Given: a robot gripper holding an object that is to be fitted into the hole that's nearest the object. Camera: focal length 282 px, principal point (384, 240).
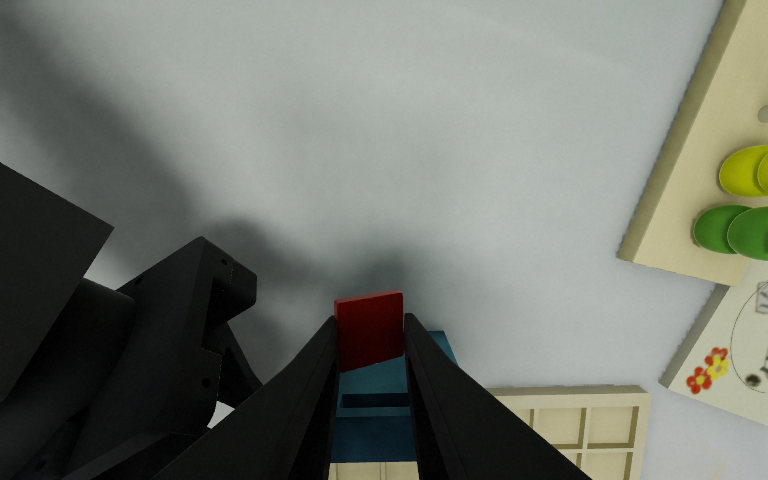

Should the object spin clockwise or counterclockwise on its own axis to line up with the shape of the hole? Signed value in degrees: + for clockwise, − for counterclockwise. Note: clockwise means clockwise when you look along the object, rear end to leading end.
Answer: 25.7
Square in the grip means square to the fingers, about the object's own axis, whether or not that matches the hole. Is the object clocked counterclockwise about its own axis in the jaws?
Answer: yes
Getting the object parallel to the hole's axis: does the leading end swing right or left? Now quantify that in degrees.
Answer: 0.7° right
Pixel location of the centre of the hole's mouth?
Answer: (377, 400)
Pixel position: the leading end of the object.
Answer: (371, 361)
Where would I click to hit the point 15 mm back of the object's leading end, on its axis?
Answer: (370, 323)
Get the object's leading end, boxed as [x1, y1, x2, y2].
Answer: [336, 351, 404, 374]
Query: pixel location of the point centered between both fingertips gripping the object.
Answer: (372, 326)
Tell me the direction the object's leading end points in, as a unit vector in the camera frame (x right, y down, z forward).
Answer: [0.02, 0.99, 0.13]
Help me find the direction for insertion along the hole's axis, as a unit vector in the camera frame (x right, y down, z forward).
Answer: [0.03, 0.99, 0.16]
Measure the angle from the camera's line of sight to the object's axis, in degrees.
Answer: 59.4
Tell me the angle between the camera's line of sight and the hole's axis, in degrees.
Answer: 51.2
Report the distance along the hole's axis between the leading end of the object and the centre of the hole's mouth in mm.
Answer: 16 mm
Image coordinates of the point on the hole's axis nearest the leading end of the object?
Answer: (375, 361)
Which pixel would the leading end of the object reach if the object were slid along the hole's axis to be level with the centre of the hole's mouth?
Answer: (373, 400)
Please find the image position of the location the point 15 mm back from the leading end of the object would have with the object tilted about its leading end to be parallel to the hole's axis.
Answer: (370, 323)
